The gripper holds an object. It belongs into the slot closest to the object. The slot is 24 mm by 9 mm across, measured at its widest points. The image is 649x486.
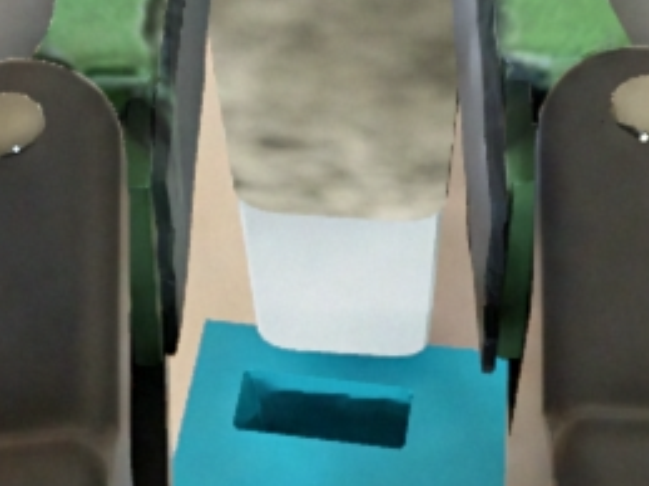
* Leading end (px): [345, 327]
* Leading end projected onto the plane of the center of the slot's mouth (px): [347, 340]
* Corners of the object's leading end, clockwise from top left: [276, 296], [419, 306], [416, 358], [270, 349]
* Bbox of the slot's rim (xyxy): [231, 368, 413, 450]
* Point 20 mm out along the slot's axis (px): [309, 349]
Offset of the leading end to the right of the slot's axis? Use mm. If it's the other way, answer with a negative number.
5.3
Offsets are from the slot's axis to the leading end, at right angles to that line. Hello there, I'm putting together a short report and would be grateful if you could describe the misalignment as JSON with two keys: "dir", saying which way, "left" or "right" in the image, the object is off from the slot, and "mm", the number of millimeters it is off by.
{"dir": "right", "mm": 5.3}
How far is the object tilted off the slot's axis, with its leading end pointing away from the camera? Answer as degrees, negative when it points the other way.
2
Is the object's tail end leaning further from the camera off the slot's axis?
No
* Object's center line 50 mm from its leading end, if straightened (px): [312, 133]
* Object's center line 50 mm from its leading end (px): [342, 140]
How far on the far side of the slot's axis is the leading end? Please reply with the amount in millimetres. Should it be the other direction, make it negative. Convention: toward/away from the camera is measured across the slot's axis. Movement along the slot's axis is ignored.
9.4
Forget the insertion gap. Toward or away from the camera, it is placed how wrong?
Too far away from the camera
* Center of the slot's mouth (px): [323, 408]
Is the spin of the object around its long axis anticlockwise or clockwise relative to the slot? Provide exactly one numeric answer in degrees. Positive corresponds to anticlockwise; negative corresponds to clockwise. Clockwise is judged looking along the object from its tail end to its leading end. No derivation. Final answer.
5
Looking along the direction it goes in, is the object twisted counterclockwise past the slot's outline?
Yes.
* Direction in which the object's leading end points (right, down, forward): [-0.03, 0.49, 0.87]
